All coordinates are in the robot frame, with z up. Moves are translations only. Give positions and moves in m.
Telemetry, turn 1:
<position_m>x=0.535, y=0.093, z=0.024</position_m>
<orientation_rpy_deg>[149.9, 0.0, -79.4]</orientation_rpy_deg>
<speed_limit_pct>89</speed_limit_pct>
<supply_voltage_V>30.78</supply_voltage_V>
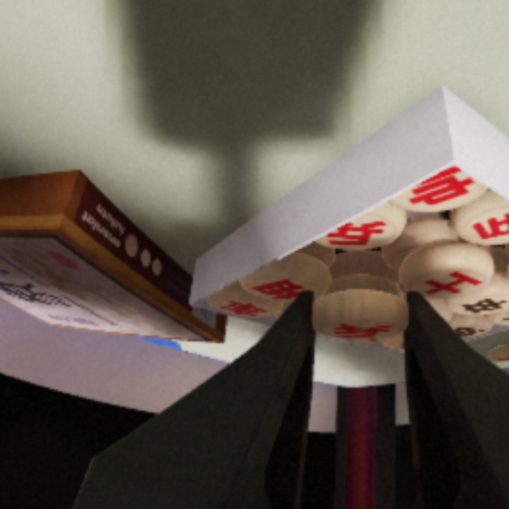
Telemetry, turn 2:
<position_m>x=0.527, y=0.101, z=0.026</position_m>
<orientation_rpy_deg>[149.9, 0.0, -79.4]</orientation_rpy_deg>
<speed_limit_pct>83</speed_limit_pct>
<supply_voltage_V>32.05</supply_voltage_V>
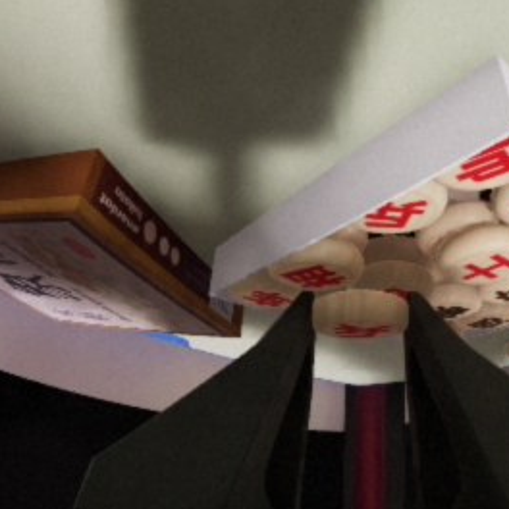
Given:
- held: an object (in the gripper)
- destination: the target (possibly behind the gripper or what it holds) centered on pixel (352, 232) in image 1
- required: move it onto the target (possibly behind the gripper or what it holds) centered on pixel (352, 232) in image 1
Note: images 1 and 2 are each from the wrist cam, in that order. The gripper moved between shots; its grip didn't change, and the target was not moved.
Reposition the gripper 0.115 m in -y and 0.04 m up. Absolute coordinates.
x=0.527, y=-0.014, z=0.066
